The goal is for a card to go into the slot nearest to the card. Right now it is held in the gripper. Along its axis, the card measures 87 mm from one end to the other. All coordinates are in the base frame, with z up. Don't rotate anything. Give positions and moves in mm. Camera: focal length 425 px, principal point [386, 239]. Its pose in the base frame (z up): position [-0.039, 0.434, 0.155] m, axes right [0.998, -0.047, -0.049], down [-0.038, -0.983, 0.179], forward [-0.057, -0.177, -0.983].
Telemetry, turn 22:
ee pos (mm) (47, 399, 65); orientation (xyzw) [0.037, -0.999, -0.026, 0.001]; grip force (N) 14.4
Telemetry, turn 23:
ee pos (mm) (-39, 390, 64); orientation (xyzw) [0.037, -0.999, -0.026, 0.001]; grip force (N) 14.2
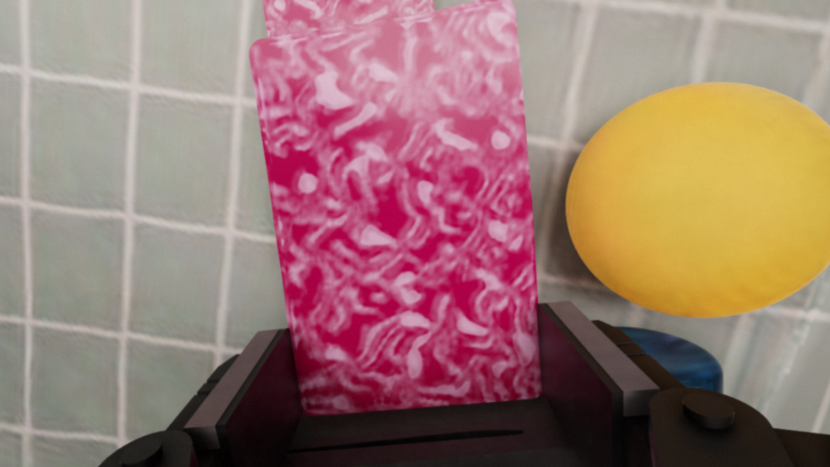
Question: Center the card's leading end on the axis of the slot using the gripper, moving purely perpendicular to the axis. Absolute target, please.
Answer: (-47, 389, 70)
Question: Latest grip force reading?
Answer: 14.2 N
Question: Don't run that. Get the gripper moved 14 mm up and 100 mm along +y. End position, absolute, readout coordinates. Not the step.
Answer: (-39, 490, 78)
